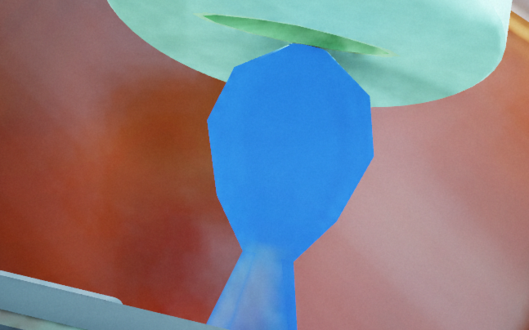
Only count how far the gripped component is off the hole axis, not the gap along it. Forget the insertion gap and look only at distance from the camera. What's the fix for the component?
Move it toward the camera.

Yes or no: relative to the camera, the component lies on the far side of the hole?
Yes

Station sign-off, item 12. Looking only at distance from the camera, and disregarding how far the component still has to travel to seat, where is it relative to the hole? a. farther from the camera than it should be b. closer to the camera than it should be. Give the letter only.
a

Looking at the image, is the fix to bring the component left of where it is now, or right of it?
The fix is to bring it left.

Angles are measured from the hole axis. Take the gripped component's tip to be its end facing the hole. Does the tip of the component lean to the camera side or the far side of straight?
It leans to the camera side, by 2.2°.

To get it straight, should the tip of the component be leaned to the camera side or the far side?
Lean it 2.2° to the far side.
